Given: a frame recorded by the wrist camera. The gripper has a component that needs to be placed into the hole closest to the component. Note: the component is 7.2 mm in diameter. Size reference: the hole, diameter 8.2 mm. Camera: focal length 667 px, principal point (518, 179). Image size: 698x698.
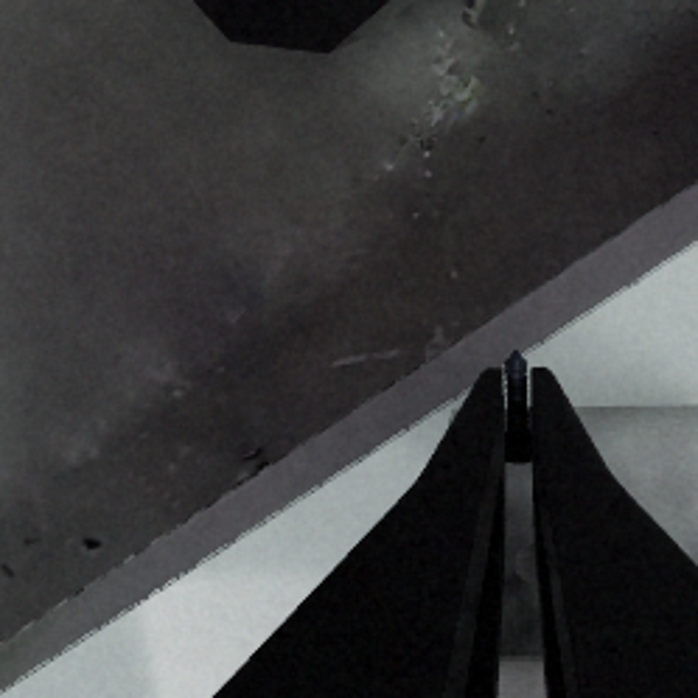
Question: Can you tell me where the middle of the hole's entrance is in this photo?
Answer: (538, 563)
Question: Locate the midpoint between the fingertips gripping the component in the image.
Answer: (517, 397)
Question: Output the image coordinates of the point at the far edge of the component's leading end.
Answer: (518, 431)
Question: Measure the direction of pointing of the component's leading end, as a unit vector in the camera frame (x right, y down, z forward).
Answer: [0.02, 0.93, 0.36]
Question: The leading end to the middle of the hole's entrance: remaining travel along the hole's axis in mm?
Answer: 19.7 mm
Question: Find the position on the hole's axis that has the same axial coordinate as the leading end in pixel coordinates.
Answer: (537, 463)
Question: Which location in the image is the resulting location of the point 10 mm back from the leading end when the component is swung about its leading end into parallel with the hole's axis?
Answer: (517, 393)
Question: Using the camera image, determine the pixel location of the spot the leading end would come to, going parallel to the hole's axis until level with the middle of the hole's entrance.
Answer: (520, 545)
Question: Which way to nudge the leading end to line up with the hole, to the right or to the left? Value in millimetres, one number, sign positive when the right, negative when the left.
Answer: 2.9
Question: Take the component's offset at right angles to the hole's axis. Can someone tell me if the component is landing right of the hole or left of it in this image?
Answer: It's landing left of it.
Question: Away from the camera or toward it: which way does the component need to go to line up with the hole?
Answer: toward
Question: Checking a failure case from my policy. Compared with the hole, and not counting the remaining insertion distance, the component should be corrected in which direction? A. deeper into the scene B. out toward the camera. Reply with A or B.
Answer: B
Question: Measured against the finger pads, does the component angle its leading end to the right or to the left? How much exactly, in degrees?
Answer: right, 0.1°
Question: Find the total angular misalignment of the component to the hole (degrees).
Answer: 4.3°
